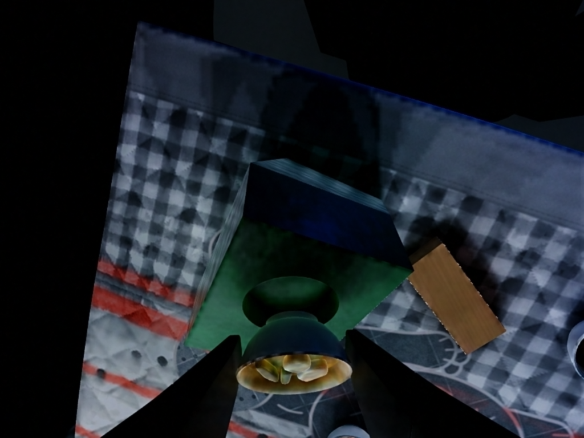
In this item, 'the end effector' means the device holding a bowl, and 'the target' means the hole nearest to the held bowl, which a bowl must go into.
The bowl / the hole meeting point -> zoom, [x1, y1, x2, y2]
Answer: [170, 220, 380, 430]
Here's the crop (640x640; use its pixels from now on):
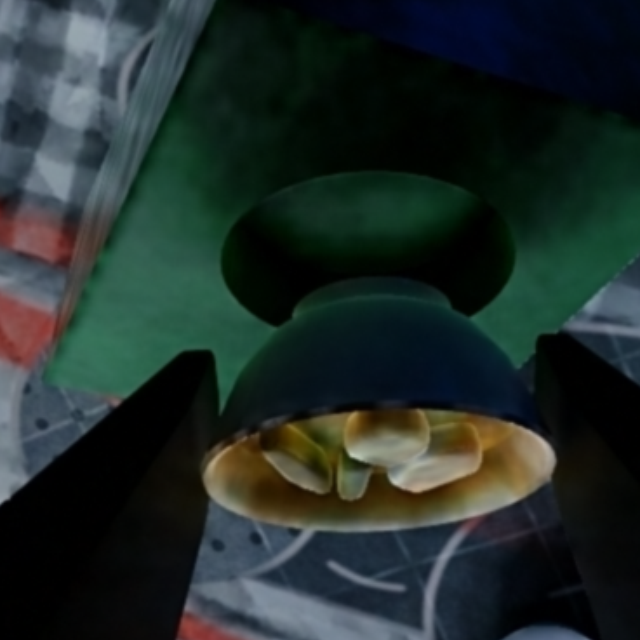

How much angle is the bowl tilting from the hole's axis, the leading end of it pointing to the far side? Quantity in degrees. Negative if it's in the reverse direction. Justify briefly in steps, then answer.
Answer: Leading end at [372, 315]
20 mm back along its center line: [380, 475]
If it were straight, that would be at [378, 469]
The difference has a component of 6.7 px to the far side
At about 3.73 px/mm, that's 6.7 / 3.73 = 1.8 mm
Its tail end leans asin(1.8 / 20) = 5° that way, so its leading end points to the near side
Answer: -5

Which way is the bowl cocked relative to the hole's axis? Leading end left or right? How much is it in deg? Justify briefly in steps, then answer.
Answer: Leading end at [372, 315]
20 mm back along its center line: [380, 475]
If it were straight, that would be at [378, 469]
The difference has a component of 2.2 px right
At about 8.51 px/mm, that's 2.2 / 8.51 = 0.3 mm
Its tail end leans asin(0.3 / 20) = 1° that way, so its leading end points left
Answer: 1 deg left

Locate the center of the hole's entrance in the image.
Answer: [368, 265]

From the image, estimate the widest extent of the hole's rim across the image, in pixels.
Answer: 296

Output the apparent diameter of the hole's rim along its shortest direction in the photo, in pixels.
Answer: 172

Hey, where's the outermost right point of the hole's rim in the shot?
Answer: [515, 260]

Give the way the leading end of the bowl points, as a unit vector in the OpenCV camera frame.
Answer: [-0.05, -0.71, 0.70]

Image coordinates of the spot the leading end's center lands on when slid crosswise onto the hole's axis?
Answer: [370, 313]

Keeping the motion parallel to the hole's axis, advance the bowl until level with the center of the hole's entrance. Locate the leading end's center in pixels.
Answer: [370, 267]
